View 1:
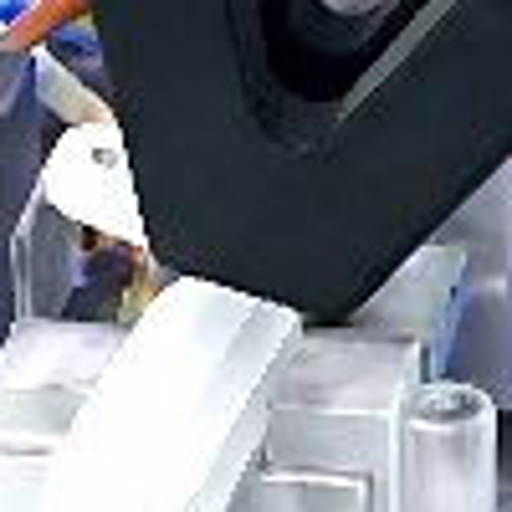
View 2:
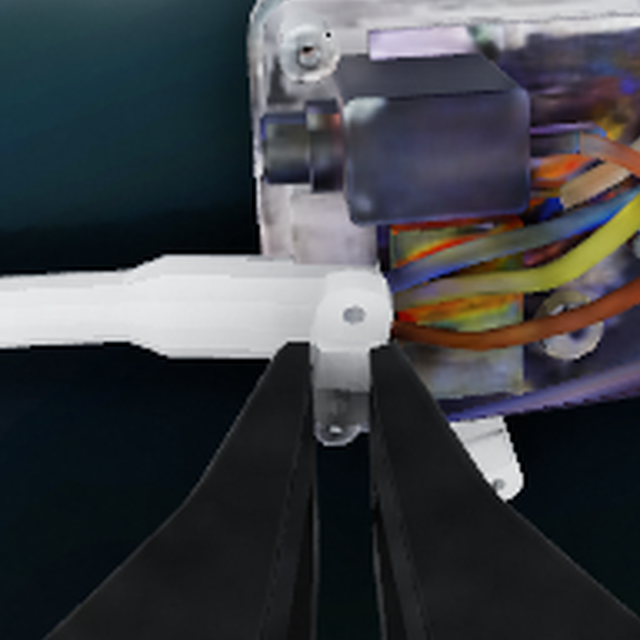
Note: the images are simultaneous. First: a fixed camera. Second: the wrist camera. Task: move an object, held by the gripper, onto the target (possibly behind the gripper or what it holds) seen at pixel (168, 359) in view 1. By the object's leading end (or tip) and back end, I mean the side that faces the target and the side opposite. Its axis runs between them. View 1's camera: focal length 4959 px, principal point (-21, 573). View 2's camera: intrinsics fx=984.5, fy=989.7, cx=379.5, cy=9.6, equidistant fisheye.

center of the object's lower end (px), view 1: (190, 230)
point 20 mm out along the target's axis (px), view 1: (159, 93)
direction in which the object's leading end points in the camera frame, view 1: [-0.20, 0.75, 0.63]
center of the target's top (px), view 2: (262, 329)
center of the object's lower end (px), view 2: (345, 343)
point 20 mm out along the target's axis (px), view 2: (266, 422)
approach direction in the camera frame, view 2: [-0.13, -0.14, 0.98]
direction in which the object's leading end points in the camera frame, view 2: [-0.04, -0.42, 0.91]
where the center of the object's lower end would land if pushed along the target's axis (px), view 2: (341, 322)
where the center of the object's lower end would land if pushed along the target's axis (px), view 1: (192, 297)
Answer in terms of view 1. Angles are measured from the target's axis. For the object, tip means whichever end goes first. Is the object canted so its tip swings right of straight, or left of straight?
Left
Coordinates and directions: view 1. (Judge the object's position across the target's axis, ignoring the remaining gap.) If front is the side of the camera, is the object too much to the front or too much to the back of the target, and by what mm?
Too much to the back, 8.7 mm.
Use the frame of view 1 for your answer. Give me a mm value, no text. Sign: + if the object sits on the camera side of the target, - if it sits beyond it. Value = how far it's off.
-8.7
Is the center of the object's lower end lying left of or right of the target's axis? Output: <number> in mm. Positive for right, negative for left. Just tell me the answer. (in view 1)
1.8
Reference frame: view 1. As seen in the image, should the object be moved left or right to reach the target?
Left
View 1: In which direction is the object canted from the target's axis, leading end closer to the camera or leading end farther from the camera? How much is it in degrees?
farther, 8 deg
